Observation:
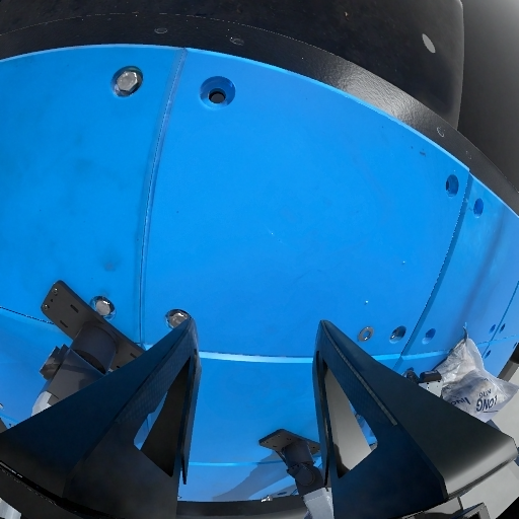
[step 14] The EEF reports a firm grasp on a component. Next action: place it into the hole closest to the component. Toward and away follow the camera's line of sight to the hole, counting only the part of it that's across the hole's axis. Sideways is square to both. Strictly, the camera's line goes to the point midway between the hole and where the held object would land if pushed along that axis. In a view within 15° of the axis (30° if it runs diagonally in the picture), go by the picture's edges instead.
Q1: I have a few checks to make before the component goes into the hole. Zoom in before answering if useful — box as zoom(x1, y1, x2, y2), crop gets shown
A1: zoom(360, 330, 470, 440)
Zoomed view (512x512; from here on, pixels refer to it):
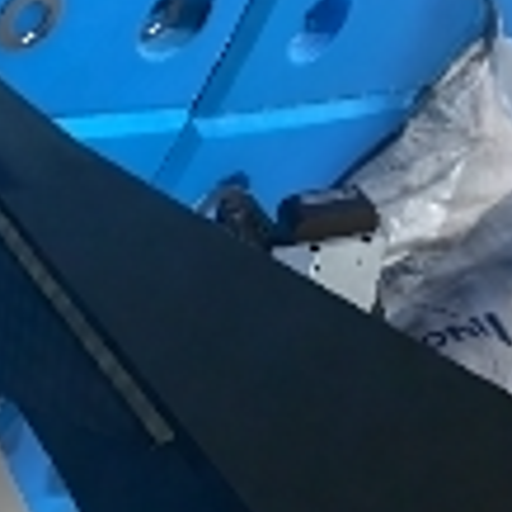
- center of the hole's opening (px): [219, 202]
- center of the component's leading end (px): [220, 206]
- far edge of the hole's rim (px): [230, 214]
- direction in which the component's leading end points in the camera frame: [0.07, -0.37, 0.93]
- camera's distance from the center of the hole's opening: 65.1 cm
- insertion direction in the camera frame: [-0.18, -0.35, 0.92]
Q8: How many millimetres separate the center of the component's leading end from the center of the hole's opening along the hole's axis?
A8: Unclear at this size: roughly 0 to 48 mm. A closer look would settle it.
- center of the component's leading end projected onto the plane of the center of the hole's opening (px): [215, 201]
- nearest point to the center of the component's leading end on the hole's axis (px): [224, 208]
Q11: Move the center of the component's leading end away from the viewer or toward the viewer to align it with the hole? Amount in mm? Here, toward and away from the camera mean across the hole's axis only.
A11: Can't tell exactly from this view: somewhere between 6 mm toward and 18 mm away. I'd look again from closer, or from another side.
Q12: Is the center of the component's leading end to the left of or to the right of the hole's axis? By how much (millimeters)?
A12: Hard to tell from this view: somewhere between 8 mm left and 3 mm right. A closer look or another angle would help.
